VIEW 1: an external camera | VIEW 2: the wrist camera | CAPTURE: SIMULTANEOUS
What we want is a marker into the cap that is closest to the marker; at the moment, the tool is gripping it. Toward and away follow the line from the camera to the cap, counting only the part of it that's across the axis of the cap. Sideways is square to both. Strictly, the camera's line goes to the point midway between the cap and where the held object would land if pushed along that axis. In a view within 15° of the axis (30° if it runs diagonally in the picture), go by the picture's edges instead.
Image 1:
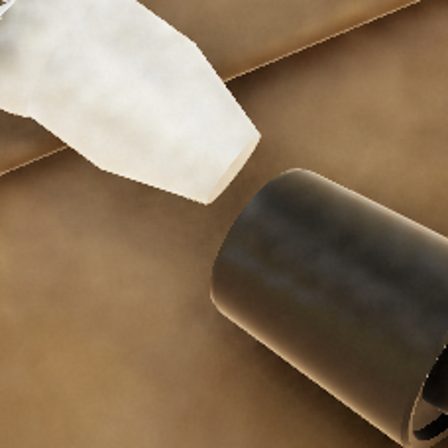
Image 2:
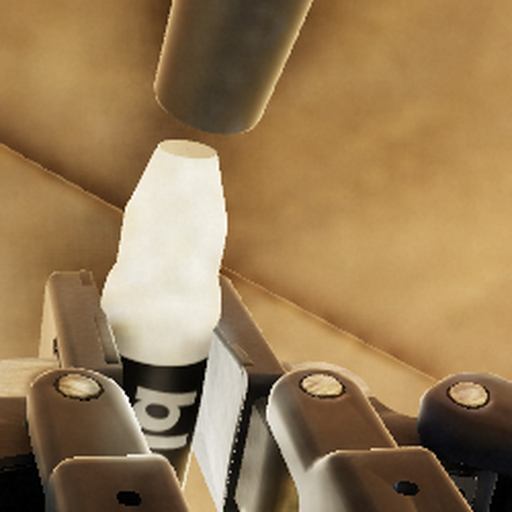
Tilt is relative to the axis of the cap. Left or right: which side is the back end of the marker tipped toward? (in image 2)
Right
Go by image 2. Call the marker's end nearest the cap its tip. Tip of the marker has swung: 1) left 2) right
1
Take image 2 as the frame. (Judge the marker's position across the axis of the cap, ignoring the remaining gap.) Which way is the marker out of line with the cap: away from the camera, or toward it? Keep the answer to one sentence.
It is out of line toward the camera.
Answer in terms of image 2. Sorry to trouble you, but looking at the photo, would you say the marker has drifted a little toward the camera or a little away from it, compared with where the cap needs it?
toward
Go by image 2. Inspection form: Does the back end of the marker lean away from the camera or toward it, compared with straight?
The back end leans 15° toward the camera.
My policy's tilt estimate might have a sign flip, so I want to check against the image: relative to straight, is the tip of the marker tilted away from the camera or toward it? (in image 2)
The tip is tilted away from the camera.
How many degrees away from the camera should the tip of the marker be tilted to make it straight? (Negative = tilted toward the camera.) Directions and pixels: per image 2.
-15°
